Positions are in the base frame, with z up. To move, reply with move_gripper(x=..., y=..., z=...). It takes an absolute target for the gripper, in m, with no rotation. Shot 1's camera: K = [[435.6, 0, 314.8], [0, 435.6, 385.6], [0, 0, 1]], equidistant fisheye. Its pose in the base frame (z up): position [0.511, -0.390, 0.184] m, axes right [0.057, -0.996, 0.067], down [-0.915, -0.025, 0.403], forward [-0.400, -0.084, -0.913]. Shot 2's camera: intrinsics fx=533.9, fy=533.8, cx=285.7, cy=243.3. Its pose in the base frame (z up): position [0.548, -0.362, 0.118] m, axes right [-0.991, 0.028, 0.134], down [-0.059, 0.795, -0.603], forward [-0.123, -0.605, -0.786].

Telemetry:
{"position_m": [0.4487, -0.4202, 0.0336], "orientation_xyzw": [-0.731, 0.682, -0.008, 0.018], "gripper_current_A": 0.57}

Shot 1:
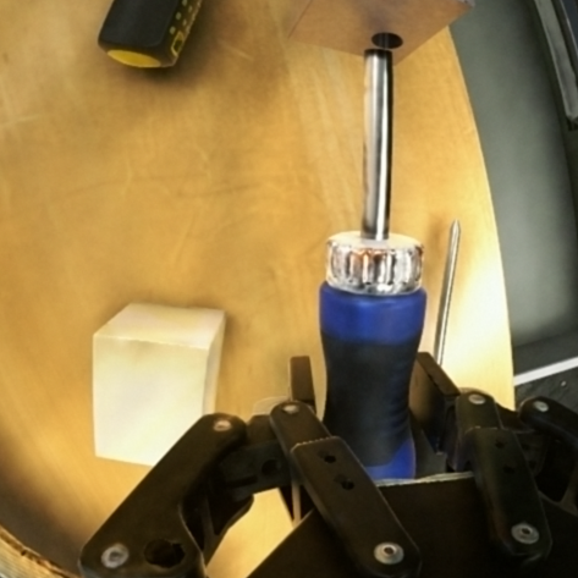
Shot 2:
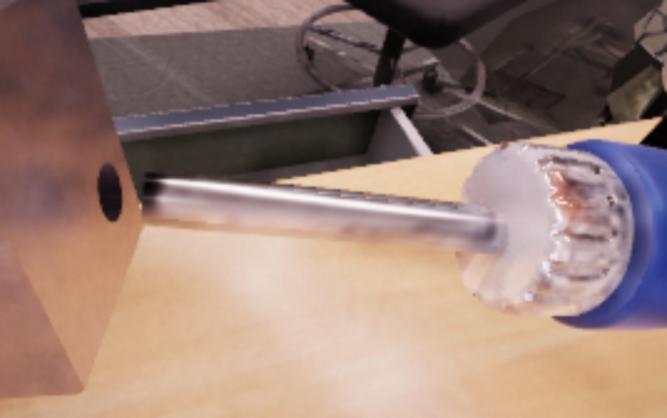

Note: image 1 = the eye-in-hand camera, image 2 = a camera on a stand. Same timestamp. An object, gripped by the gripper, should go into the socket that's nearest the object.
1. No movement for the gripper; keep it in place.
move_gripper(x=0.4487, y=-0.4202, z=0.0336)
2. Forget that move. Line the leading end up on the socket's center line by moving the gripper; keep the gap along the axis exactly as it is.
move_gripper(x=0.4484, y=-0.4231, z=0.0322)
